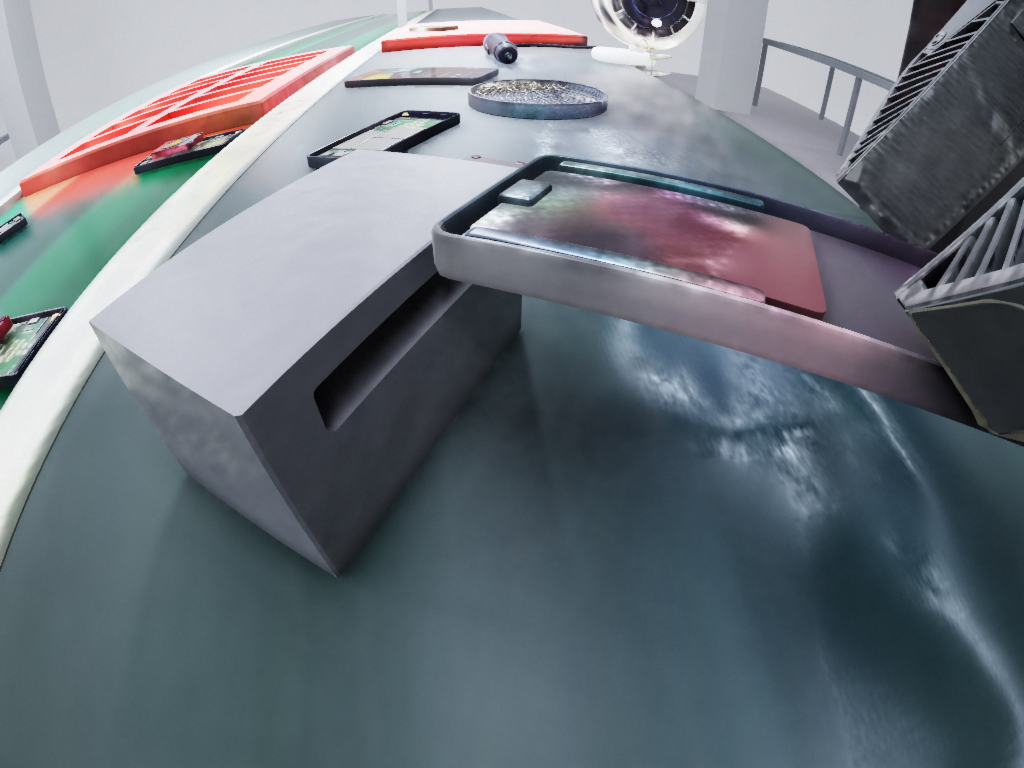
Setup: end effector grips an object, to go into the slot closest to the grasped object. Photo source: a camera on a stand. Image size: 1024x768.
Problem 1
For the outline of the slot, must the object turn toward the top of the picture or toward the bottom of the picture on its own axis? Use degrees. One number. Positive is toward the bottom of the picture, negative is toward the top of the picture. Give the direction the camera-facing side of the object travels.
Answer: 2.2

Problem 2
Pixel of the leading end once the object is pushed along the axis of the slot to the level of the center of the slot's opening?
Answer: (465, 197)

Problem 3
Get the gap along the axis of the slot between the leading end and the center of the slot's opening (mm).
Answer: 6.4 mm

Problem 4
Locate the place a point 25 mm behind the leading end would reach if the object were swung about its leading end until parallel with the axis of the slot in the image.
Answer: (618, 229)

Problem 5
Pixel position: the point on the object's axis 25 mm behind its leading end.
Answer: (618, 224)

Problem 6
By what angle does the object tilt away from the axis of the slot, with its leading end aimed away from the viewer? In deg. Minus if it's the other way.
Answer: 0.9

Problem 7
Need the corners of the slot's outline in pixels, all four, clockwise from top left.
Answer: (311, 392), (477, 235), (478, 277), (329, 437)

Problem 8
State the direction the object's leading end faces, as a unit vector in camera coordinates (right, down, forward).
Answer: [-0.91, -0.28, 0.32]

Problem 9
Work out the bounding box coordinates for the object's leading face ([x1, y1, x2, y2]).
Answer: [426, 154, 540, 269]

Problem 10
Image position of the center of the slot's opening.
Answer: (411, 321)

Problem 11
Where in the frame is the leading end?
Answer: (494, 202)

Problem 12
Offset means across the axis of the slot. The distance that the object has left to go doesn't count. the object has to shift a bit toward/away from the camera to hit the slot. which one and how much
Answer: toward, 9.0 mm

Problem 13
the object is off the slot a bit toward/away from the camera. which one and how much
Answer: away, 9.0 mm

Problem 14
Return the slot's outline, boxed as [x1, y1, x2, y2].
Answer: [311, 235, 478, 437]

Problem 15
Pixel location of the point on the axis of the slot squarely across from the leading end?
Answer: (440, 330)
